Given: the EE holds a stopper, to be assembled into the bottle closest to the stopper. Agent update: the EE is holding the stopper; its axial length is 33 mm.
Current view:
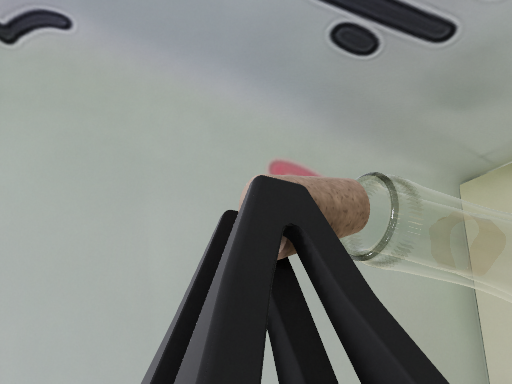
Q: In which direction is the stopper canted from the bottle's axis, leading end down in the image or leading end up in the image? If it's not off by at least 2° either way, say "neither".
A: Up
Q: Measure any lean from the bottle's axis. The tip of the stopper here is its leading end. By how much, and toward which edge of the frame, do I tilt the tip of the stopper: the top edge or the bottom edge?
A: 16° toward the bottom edge
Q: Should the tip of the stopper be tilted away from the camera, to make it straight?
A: No
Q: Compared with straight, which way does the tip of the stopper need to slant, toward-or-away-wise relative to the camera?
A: Toward the camera
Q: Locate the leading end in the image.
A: (349, 205)
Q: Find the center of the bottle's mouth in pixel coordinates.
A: (361, 214)
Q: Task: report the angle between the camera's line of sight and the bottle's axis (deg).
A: 51
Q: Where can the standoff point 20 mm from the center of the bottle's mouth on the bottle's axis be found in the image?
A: (308, 200)
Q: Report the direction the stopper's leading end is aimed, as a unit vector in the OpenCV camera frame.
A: [0.80, -0.08, 0.60]
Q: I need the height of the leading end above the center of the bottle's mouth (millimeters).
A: 5
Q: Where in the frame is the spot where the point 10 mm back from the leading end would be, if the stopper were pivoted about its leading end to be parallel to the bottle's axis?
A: (323, 198)
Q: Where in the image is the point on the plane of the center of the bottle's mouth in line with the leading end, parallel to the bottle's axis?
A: (363, 209)
